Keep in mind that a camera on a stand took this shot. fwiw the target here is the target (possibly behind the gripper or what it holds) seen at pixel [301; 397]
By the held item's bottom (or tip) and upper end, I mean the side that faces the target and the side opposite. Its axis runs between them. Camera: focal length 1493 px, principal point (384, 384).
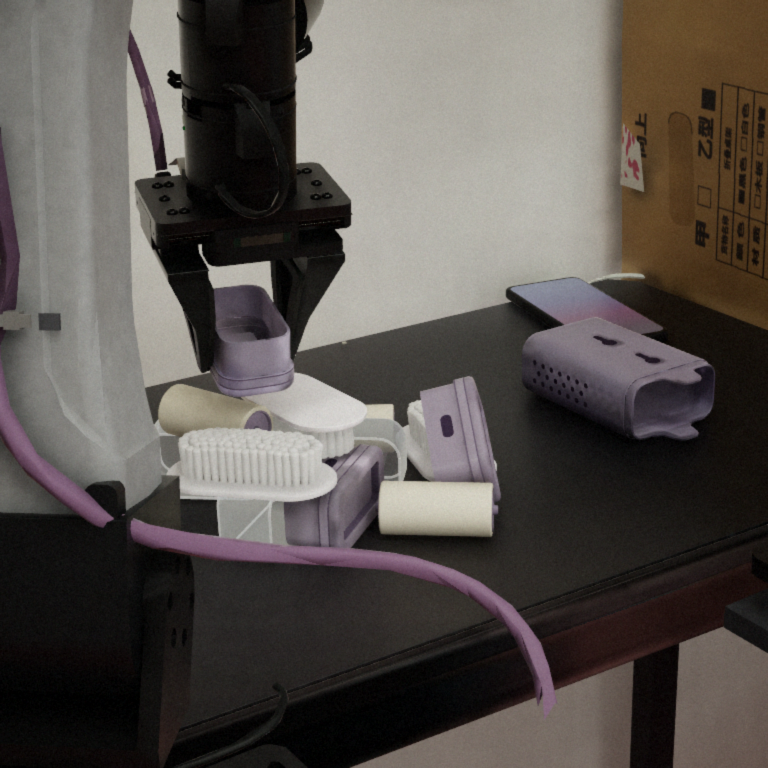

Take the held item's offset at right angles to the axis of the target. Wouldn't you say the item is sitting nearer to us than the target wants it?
Yes
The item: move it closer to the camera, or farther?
Farther
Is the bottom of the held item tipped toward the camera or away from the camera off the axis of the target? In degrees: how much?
7 degrees away
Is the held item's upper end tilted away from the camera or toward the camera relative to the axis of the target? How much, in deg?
7 degrees toward
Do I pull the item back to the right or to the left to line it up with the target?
right
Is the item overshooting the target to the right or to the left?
left
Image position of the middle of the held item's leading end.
(244, 364)
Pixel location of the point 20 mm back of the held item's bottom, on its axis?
(243, 332)
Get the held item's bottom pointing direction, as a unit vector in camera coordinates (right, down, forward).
[-0.02, 0.88, 0.48]
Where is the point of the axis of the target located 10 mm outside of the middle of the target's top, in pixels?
(300, 381)
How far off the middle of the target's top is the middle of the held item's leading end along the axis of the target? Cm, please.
2.70 cm
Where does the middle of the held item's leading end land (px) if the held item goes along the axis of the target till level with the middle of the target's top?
(247, 409)
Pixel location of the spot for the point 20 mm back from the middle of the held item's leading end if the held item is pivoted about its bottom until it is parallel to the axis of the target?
(242, 330)
